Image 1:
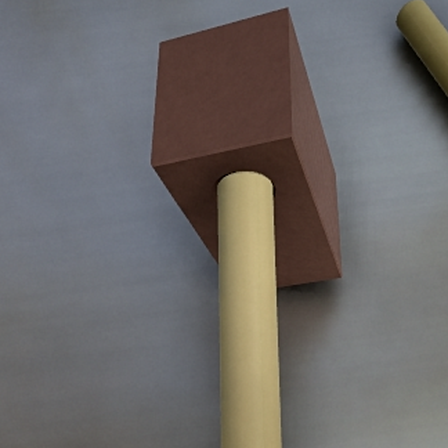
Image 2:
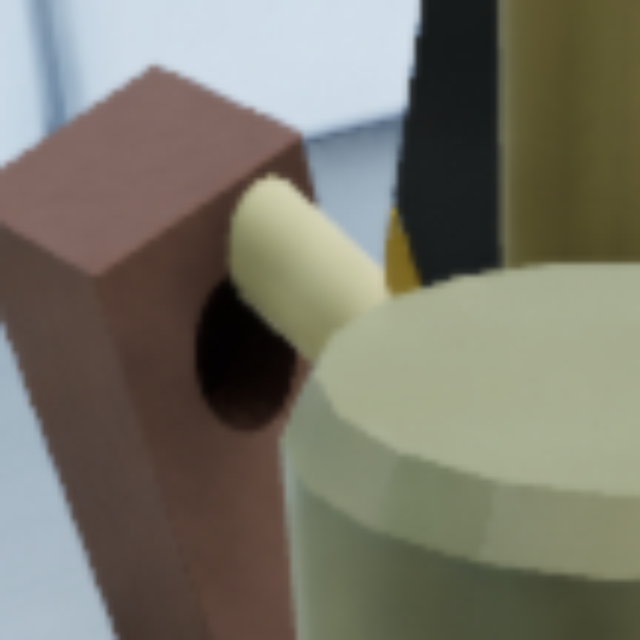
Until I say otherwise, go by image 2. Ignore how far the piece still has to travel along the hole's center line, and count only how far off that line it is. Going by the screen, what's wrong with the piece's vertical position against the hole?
It's high

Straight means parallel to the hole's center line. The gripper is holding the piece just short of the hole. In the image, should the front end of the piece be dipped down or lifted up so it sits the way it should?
down

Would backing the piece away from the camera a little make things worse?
No

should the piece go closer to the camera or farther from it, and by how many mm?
farther from the camera, 3.3 mm

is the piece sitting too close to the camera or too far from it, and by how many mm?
too close to the camera, 3.3 mm

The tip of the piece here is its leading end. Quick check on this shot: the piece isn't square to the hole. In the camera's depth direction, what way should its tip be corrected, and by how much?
Away from the camera, 5°

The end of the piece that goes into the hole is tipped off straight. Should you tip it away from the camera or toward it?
away
